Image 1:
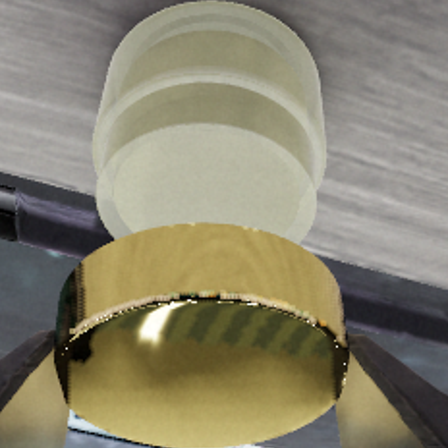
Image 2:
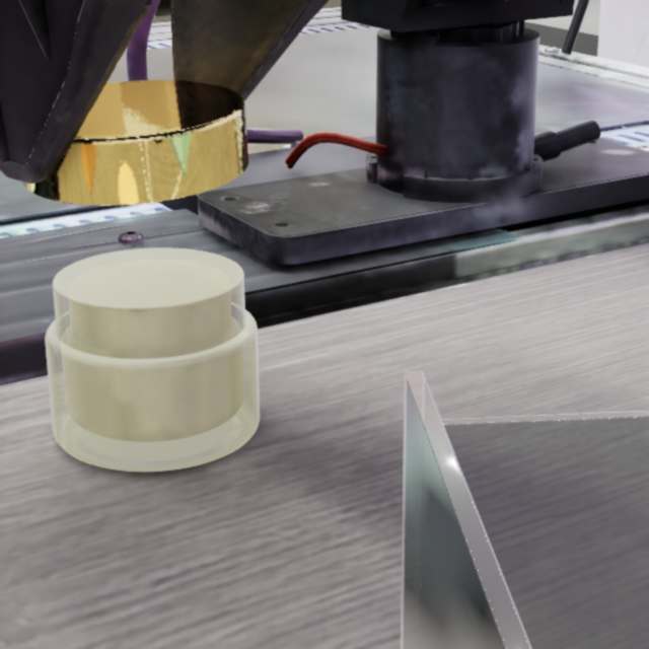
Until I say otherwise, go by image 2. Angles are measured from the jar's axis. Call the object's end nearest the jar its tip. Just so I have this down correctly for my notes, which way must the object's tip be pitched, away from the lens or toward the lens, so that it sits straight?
Toward

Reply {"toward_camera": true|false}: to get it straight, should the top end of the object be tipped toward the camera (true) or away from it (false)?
{"toward_camera": false}

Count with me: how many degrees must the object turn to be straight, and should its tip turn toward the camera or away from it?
3 degrees, toward the camera.

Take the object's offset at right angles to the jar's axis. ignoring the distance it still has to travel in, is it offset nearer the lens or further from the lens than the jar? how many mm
further from the lens, 1 mm

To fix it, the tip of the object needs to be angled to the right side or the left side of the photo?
It needs to be angled to the left side.

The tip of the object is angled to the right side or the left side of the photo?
It is angled to the right side.

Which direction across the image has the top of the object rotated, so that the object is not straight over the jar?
Left

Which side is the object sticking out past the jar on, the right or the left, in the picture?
left

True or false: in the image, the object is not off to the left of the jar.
False

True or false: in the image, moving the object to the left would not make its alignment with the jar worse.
False
